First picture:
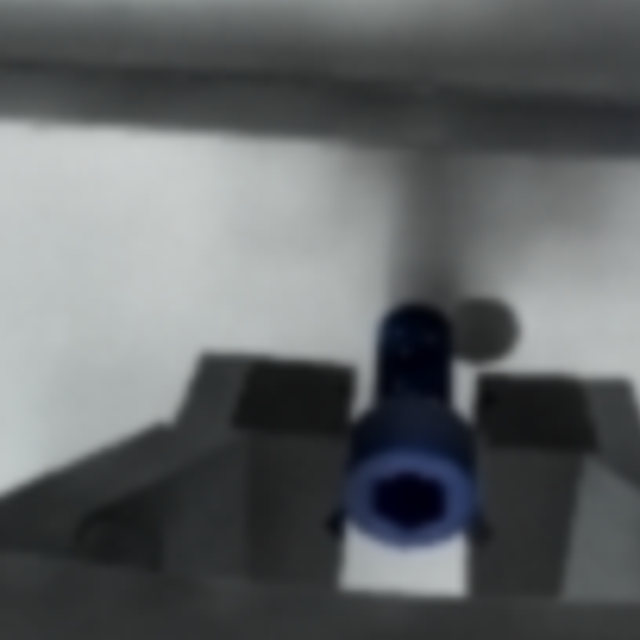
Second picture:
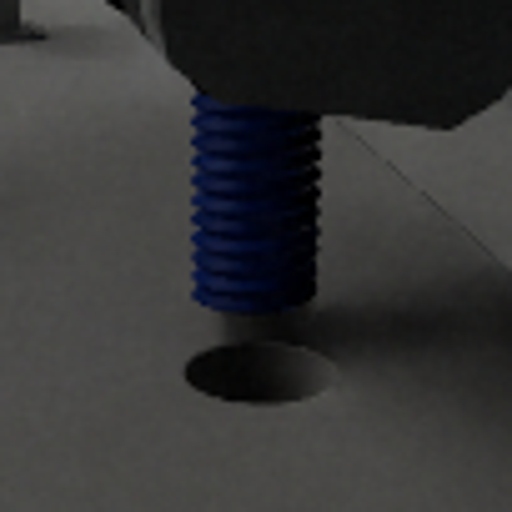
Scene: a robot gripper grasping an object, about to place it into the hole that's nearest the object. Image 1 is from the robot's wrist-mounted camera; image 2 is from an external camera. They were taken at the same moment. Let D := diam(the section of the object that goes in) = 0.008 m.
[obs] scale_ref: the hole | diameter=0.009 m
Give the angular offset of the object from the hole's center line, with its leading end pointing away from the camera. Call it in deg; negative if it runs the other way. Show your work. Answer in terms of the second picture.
Leading end at (254, 294)
10 mm back along its center line: (256, 145)
If it were straight, that would be at (254, 146)
The difference has a component of 0.7 px further from the camera
At about 4.0 px/mm, that's 0.7 / 4.0 = 0.2 mm
Its back end leans asin(0.2 / 10) = 1° that way, so its leading end points nearer to the camera
=> -1
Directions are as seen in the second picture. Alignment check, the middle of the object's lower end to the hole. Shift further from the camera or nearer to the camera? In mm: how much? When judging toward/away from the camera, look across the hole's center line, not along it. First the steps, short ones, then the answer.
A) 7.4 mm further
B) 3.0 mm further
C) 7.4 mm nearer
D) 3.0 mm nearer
The second picture: leading end at (254, 294), hole at (261, 370)
The first picture: leading end at (415, 330), hole at (480, 332)
Let g be the gap along the axis, d the offset away from the second picture's camera, and s the offset to the right in the second picture
s ≈ -0.4 mm
In the second picture it looks 5.0 mm out along the axis: 0.91 g + 0.41 d = 5.0
In the first picture it looks -7.0 mm across the axis (right is positive): -0.93 d + 0.37 s = -7.0
Solving: g = 2.2 mm, d = 7.4 mm
=> C
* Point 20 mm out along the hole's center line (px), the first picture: (488, 446)
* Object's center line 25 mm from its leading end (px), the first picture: (410, 478)
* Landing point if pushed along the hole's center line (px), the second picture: (254, 324)
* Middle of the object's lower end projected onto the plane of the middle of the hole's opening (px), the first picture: (415, 319)
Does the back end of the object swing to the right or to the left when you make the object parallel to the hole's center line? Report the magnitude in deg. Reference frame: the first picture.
Right, 1°
